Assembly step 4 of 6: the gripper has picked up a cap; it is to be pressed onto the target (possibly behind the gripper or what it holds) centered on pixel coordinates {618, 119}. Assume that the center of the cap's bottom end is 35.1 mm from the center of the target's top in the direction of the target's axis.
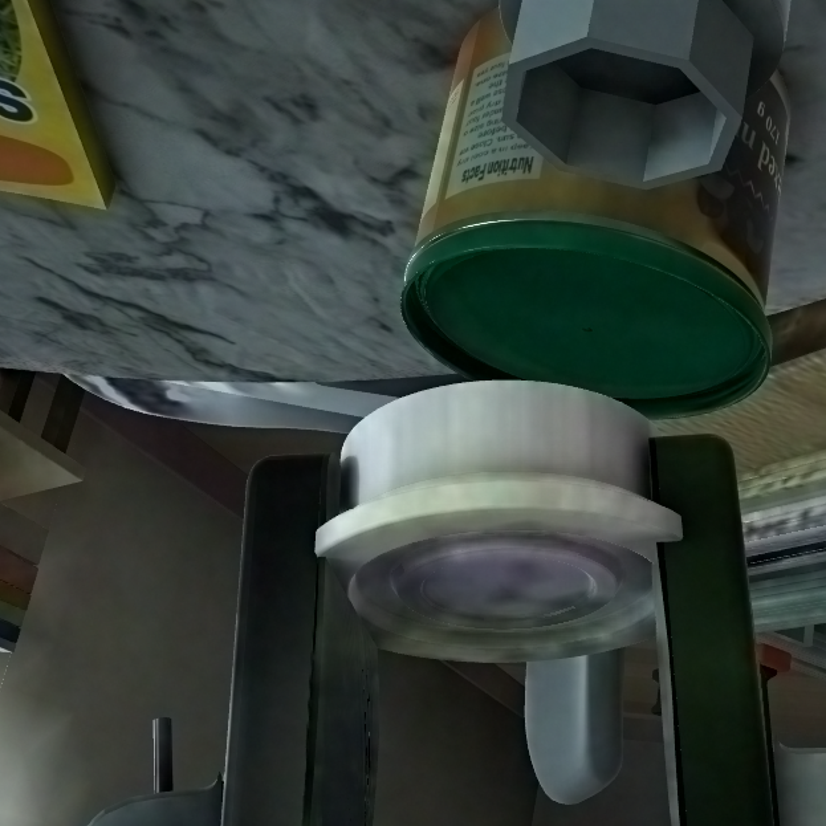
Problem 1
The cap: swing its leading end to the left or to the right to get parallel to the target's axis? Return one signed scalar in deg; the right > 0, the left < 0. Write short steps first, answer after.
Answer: Leading end at [505, 459]
10 mm back along its center line: [507, 563]
If it were straight, that would be at [485, 566]
The difference has a component of 21.6 px to the right
At about 11.76 px/mm, that's 21.6 / 11.76 = 1.8 mm
Its tail end leans asin(1.8 / 10) = 10° that way, so its leading end points to the left
So: 10
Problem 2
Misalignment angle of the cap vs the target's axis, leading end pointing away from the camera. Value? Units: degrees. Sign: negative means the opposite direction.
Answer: 8
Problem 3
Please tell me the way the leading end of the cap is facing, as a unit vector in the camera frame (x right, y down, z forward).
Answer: [-0.06, -0.90, 0.44]
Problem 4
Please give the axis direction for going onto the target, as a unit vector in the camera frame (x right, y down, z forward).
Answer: [0.15, -0.93, 0.33]
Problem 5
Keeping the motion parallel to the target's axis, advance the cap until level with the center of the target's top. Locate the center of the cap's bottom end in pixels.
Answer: [570, 124]
